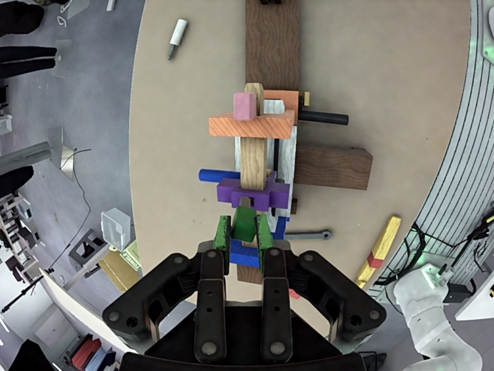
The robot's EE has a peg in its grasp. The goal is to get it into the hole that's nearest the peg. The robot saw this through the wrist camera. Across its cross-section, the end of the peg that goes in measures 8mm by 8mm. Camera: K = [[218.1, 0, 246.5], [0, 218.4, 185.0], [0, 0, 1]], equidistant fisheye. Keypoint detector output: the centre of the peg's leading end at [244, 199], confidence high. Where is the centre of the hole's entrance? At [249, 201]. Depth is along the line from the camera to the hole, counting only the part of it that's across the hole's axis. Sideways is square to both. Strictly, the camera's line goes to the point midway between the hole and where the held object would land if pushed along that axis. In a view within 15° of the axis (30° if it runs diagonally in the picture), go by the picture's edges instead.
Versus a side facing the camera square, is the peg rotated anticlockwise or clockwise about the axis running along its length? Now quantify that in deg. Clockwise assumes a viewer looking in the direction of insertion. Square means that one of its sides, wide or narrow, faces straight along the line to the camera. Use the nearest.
Hard to tell from this view: probably between 25° clockwise and 8° anticlockwise. A closer look or another angle would help.
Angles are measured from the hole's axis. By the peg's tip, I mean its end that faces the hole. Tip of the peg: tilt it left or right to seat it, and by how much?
Right by 13°
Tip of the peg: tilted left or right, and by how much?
Left by 13°
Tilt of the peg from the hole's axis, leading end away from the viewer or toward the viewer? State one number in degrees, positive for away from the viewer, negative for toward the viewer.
6
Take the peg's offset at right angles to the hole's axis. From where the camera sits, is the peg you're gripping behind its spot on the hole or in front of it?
In front
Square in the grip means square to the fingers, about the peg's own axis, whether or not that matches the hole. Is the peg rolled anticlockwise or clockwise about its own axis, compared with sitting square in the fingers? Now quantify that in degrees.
Unclear from this view: probably between 42° clockwise and 10° clockwise. A closer look or another angle would help.
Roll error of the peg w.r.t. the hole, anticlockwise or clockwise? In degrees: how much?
Can't tell exactly from this view: somewhere between 41° clockwise and 9° clockwise. A closer look or another angle would help.
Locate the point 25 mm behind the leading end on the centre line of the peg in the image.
[244, 213]
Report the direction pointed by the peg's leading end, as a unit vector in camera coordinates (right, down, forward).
[-0.01, -0.40, 0.92]
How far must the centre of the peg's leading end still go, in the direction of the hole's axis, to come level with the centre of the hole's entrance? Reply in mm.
9.4 mm
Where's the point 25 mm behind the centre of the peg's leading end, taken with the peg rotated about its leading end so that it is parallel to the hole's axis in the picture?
[237, 213]
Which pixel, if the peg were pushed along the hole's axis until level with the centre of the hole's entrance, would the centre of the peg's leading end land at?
[247, 194]
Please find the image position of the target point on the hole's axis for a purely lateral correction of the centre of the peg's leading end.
[247, 206]
